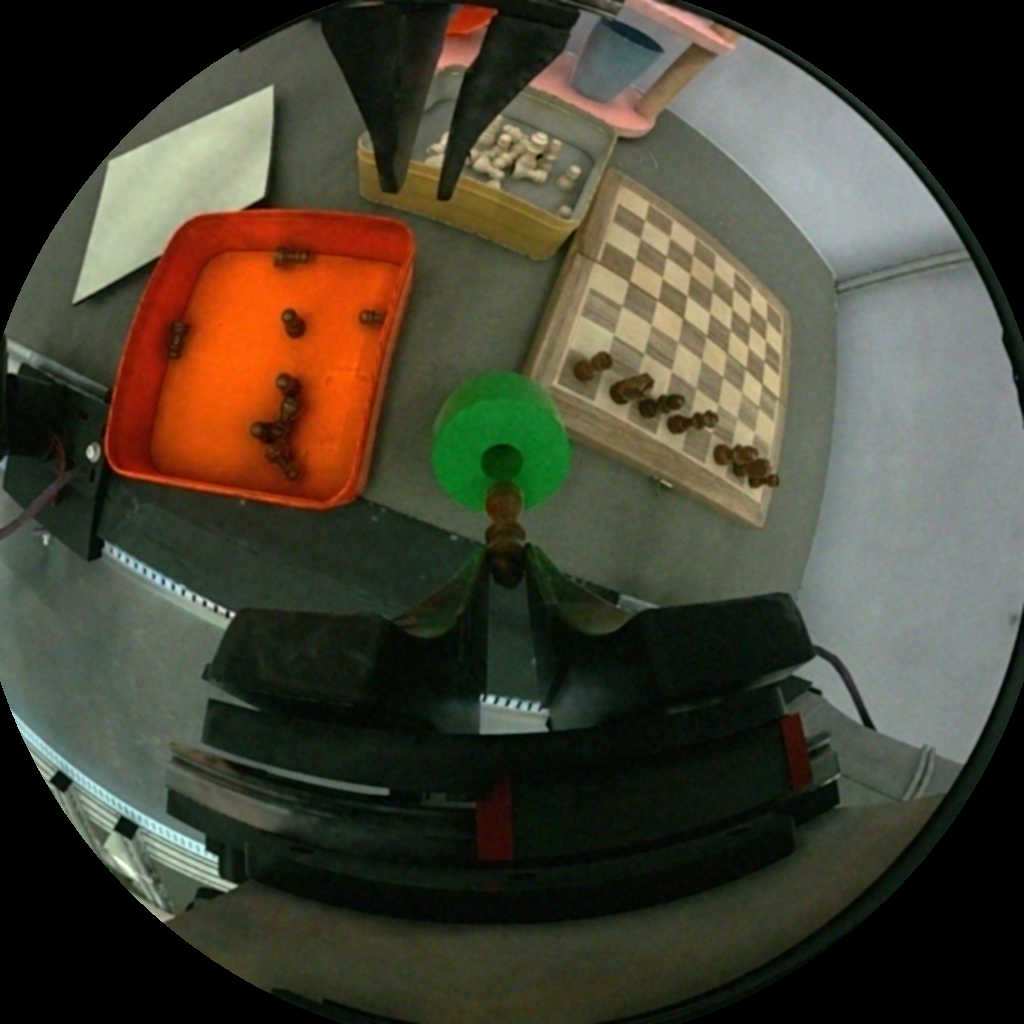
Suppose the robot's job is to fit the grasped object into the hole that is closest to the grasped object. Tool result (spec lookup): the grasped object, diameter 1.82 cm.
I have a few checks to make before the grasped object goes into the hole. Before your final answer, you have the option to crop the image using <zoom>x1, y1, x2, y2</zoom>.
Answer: <zoom>380, 380, 580, 580</zoom>
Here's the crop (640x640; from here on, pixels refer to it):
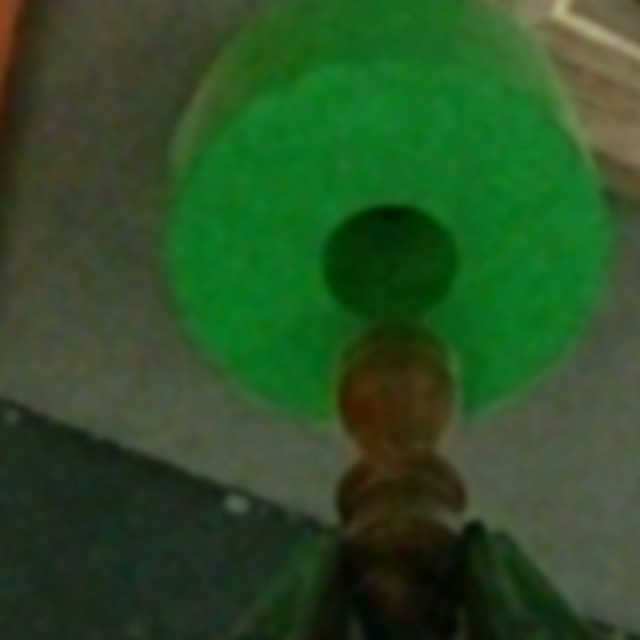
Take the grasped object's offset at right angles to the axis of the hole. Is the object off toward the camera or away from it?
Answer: away
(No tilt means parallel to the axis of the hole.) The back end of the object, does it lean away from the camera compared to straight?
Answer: No
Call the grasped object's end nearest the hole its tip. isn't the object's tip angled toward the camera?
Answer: no
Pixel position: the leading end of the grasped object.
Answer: (395, 369)
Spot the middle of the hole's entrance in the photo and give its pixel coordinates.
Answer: (390, 264)
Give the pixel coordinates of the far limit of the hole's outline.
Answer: (393, 320)
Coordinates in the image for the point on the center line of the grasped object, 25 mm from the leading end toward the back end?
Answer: (400, 476)
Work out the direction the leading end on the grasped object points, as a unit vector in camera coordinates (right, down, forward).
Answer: [-0.04, -0.60, 0.80]
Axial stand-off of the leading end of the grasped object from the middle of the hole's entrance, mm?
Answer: 15 mm
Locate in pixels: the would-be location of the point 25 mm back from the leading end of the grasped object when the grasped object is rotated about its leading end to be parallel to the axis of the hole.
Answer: (403, 487)
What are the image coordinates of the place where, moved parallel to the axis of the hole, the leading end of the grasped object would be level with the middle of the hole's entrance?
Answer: (391, 309)
